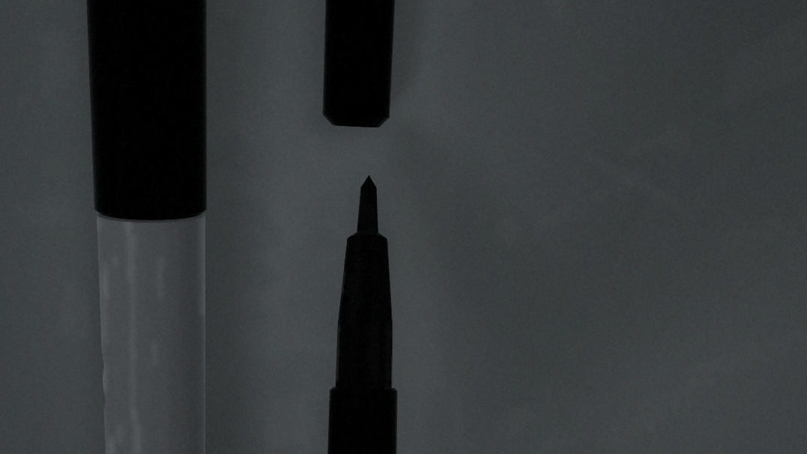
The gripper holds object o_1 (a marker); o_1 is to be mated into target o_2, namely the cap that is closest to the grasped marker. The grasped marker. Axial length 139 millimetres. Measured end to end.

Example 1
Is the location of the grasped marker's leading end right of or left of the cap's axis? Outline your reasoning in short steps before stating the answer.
Leading end at (368, 175), cap at (355, 126)
Gap along the axis ≈ 7.2 mm
Pushed straight in, it lands at (371, 127)
Its miss has a component of 15.3 px right
Scale that way ≈ 6.64 px/mm
Offset = 15.3 / 6.64 = 2.3 mm
=> Right
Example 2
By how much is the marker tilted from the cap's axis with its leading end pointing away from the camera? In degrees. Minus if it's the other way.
24
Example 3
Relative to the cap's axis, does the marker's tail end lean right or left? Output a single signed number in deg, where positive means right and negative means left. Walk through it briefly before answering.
Leading end at (368, 175)
30 mm back along its center line: (364, 376)
If it were straight, that would be at (361, 361)
The difference has a component of 2.5 px right
At about 6.59 px/mm, that's 2.5 / 6.59 = 0.4 mm
Its tail end leans asin(0.4 / 30) = 1° that way, so its leading end points left
=> 1
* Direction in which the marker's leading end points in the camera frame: [0.02, -0.98, 0.21]
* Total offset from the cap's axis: 3.0 mm
